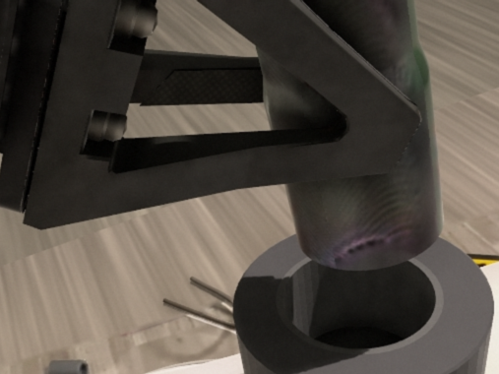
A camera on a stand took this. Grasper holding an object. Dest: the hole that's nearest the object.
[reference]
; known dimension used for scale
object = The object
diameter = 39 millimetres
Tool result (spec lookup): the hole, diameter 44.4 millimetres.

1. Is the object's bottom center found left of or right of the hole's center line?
right
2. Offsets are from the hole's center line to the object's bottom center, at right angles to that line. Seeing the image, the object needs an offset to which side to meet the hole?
The left
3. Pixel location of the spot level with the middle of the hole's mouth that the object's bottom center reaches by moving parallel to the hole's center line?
[369, 295]
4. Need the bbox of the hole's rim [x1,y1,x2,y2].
[282, 249, 435, 348]
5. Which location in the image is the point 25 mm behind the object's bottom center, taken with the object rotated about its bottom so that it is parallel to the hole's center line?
[367, 147]
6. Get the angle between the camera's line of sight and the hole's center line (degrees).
47
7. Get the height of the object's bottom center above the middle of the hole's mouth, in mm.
25.5
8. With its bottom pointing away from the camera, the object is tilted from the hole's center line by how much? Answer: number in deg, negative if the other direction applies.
-2
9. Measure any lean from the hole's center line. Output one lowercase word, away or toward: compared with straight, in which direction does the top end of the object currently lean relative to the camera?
away
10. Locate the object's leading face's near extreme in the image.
[369, 271]
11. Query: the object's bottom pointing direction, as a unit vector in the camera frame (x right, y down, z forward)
[0.29, 0.76, 0.58]
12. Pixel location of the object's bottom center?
[368, 227]
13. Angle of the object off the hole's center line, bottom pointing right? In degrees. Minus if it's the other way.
7
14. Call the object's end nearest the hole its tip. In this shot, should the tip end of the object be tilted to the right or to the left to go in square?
It should be tilted to the left.
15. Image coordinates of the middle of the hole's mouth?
[357, 295]
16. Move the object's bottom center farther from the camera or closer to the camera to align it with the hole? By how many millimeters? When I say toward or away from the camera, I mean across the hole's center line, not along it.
0.1 mm farther
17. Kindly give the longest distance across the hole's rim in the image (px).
153
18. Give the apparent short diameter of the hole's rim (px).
100
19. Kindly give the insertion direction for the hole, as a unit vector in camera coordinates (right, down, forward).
[0.18, 0.74, 0.65]
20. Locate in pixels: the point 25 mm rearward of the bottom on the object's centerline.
[354, 147]
